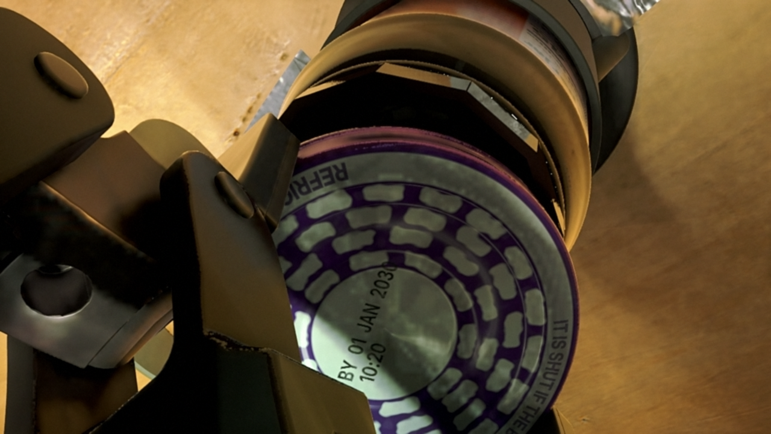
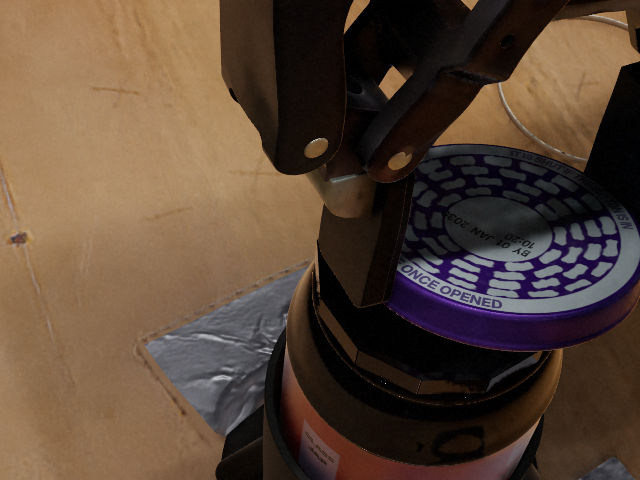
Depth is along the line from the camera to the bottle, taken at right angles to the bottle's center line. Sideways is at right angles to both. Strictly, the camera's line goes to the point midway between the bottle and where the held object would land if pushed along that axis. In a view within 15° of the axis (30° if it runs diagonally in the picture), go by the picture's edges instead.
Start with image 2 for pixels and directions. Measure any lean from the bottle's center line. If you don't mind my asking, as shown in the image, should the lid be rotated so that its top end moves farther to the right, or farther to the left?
Its top end should move 5° farther to the right.
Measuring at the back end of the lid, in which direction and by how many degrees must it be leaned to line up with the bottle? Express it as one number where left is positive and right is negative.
-5°
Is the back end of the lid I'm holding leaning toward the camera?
No.
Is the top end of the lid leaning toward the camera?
No
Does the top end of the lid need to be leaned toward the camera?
Yes
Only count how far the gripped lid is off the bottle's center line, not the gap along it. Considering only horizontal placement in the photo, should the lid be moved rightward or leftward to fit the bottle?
It should be moved leftward.
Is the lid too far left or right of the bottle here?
right
